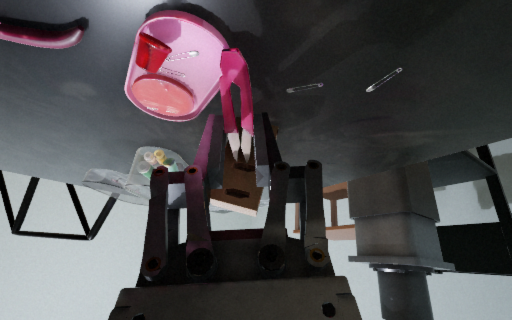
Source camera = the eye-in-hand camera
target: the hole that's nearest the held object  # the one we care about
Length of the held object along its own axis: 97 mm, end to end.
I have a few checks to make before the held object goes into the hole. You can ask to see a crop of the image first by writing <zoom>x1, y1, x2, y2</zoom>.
<zoom>190, 90, 290, 190</zoom>
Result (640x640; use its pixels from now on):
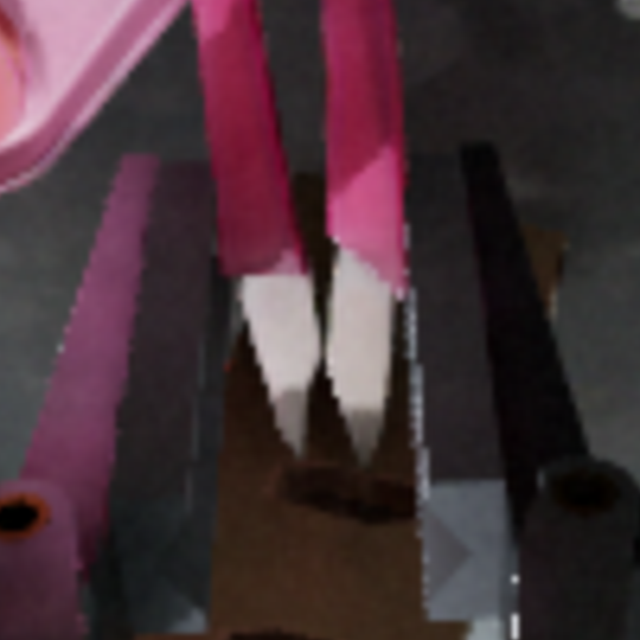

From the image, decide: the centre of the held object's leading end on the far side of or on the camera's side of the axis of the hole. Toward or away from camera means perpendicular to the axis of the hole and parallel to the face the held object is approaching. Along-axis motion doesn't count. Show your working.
Leading end at x=334, y=468, hole at x=352, y=494
Gap along the axis ≈ 5.5 mm
Pushed straight in, it lands at x=336, y=483
Its miss has a component of 11.8 px away from the camera
Scale that way ≈ 6.43 px/mm
Offset = 11.8 / 6.43 = 1.8 mm
=> far side

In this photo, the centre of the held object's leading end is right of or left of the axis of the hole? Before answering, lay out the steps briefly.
Leading end at x=334, y=468, hole at x=352, y=494
Gap along the axis ≈ 5.5 mm
Pushed straight in, it lands at x=336, y=483
Its miss has a component of 15.2 px left
Scale that way ≈ 6.95 px/mm
Offset = 15.2 / 6.95 = 2.2 mm
=> left

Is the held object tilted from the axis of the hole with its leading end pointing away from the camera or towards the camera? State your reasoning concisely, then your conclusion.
If it were straight, the held object would be seen about 23° from end-on
It's seen about 50° from end-on
Its rear end leans 50 - 23 = 27° away from the camera, so its leading end points towards the camera
=> towards
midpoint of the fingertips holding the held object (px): x=313, y=226
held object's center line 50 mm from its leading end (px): x=305, y=152
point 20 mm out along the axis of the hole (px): x=348, y=437
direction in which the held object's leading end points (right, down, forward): [0.03, 0.77, 0.64]
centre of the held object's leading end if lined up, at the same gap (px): x=351, y=479
